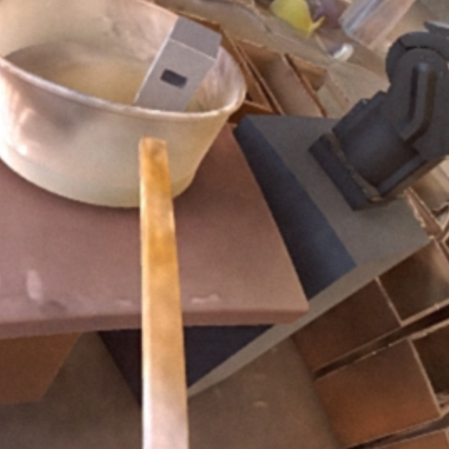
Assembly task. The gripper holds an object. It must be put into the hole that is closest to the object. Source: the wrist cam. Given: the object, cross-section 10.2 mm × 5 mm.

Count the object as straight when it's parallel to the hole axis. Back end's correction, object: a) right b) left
b
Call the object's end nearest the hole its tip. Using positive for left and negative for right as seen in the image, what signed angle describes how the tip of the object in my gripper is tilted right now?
10°
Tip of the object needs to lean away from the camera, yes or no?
No
